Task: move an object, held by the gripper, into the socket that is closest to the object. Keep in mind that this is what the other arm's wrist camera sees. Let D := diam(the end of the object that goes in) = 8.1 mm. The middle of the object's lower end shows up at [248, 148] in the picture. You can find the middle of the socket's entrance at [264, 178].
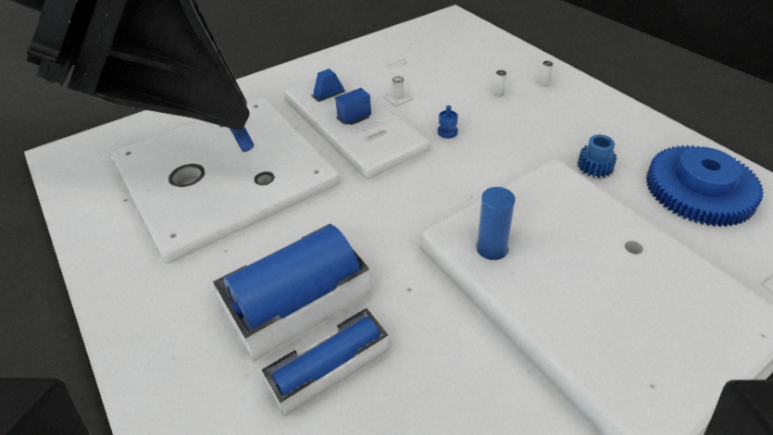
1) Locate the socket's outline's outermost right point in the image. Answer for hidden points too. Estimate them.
[271, 176]
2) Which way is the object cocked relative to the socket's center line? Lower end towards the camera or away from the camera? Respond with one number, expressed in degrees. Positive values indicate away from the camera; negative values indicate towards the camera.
-10
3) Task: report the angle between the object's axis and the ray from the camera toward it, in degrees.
64
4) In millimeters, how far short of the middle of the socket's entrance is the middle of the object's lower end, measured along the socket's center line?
26.2 mm
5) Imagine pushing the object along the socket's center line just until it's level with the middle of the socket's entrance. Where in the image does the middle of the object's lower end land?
[256, 181]
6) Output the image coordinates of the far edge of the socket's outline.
[263, 173]
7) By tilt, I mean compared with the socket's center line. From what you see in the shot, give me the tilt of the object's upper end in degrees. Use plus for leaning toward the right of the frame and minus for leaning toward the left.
-12°
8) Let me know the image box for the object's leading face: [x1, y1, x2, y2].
[241, 144, 254, 152]
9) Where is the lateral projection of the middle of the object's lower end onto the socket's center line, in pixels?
[256, 144]
